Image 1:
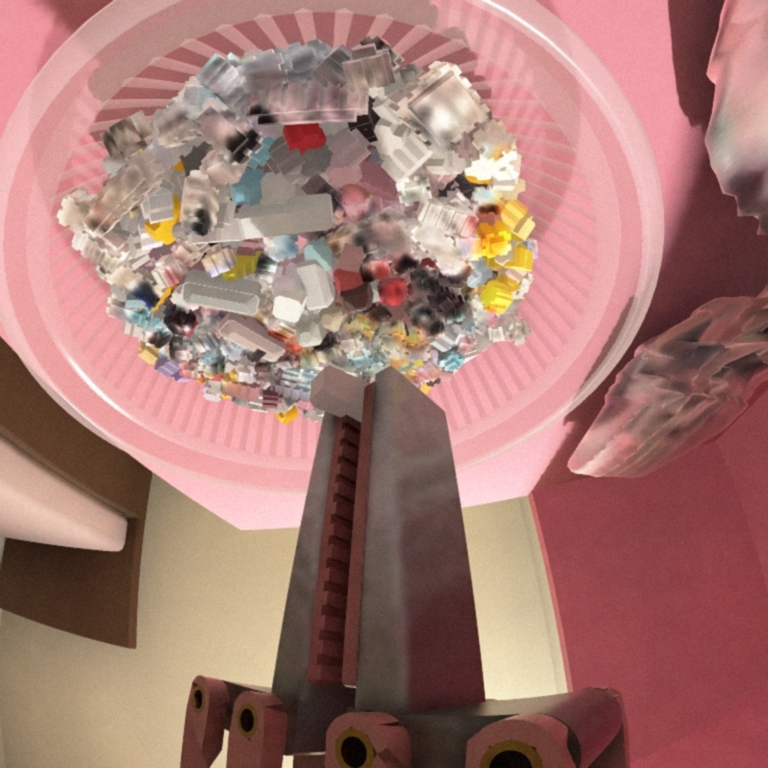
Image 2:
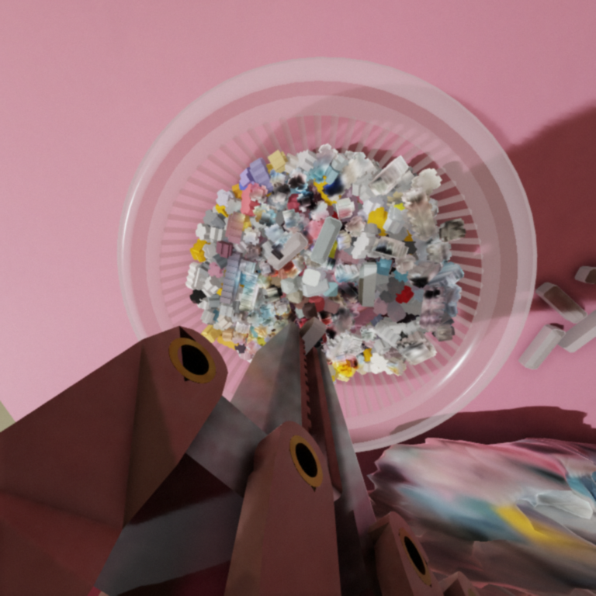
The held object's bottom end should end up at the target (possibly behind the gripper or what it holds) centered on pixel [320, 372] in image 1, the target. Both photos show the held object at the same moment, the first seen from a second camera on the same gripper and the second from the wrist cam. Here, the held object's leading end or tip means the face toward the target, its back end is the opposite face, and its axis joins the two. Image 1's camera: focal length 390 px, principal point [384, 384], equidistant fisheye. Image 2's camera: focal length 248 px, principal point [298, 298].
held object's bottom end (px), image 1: [357, 388]
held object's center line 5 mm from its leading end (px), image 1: [357, 407]
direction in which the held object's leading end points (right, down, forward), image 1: [-0.03, -0.78, 0.63]
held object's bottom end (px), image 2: [303, 337]
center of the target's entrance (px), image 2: [307, 314]
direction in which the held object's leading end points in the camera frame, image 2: [0.07, -0.31, 0.95]
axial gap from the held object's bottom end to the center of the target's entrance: 4 mm
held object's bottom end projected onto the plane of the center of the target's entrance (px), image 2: [304, 331]
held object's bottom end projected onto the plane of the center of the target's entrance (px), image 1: [356, 373]
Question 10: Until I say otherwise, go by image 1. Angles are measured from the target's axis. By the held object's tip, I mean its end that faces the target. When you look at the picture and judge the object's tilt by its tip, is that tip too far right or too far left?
The tip is too far right.
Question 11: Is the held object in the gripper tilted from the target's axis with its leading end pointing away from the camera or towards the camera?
away
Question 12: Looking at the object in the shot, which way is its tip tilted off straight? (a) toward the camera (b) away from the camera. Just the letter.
b
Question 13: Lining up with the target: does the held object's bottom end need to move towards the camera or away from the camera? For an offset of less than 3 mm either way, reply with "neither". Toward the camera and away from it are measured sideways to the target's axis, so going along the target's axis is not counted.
neither
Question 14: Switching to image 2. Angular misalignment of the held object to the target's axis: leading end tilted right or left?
left
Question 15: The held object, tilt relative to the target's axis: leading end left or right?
left
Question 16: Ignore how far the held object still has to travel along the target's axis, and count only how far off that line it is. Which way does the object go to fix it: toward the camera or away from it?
Toward the camera, 8 mm.
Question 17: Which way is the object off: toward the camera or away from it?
Away from the camera, 8 mm.
